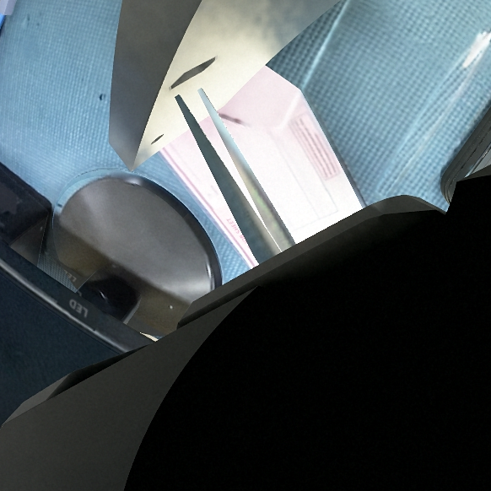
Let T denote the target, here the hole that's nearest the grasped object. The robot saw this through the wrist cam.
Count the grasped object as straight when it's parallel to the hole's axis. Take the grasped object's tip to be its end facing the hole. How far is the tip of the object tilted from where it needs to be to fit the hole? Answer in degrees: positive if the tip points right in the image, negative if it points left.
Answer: +6°

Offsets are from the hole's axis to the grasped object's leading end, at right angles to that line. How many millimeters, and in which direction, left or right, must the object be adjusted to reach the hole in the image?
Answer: 4.6 mm, right

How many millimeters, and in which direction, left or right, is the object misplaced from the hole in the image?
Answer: 4.6 mm, left

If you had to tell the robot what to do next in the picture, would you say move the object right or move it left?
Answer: I'd say move it right.

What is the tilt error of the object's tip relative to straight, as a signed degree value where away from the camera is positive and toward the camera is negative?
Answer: +15°
